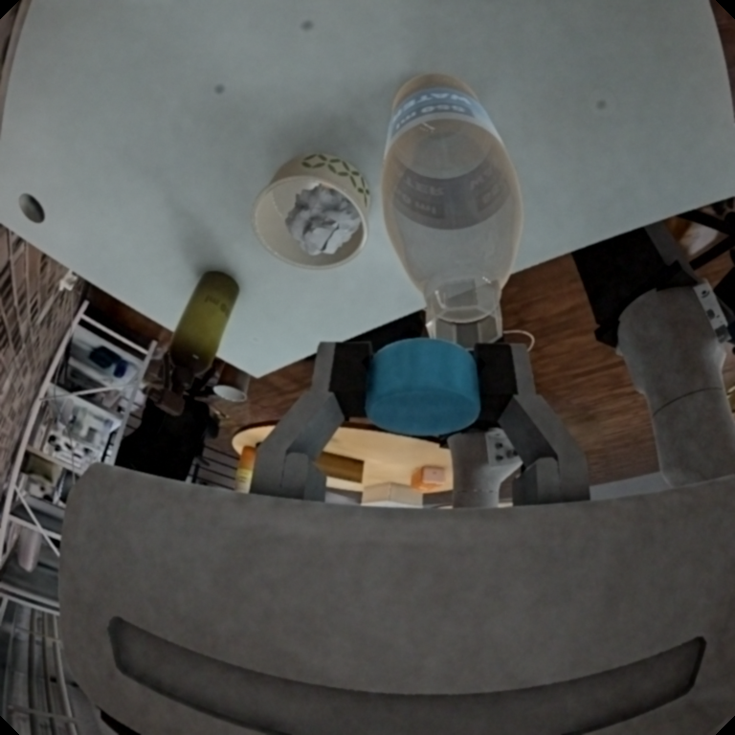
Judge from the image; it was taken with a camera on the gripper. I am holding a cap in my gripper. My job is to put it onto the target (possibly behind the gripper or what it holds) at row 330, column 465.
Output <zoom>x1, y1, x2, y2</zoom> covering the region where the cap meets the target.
<zoom>290, 260, 530, 500</zoom>
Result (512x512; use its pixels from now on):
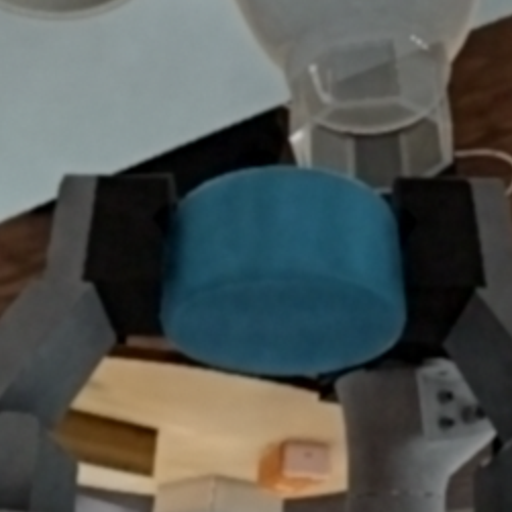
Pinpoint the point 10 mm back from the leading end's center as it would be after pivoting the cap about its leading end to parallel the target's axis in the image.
(280, 299)
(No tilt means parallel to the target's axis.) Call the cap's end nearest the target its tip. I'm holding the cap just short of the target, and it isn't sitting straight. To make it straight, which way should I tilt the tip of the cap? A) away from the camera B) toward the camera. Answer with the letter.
B
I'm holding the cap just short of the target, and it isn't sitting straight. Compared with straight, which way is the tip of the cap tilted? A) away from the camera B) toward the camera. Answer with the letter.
A
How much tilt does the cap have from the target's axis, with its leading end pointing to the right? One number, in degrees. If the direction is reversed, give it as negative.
-1.9
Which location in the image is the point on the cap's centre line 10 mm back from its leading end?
(283, 298)
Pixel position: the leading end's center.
(282, 231)
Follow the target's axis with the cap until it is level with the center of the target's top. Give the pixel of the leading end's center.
(284, 134)
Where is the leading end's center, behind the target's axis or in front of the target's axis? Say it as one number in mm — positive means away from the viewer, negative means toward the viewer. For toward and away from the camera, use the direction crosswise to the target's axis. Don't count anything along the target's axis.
-4.4
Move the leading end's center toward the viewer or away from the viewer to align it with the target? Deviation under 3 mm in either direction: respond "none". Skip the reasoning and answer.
Away
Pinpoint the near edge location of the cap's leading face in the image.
(274, 161)
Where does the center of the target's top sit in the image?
(373, 150)
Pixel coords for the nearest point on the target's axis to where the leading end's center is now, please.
(378, 246)
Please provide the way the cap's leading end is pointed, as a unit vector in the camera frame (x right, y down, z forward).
[0.08, -0.85, 0.53]
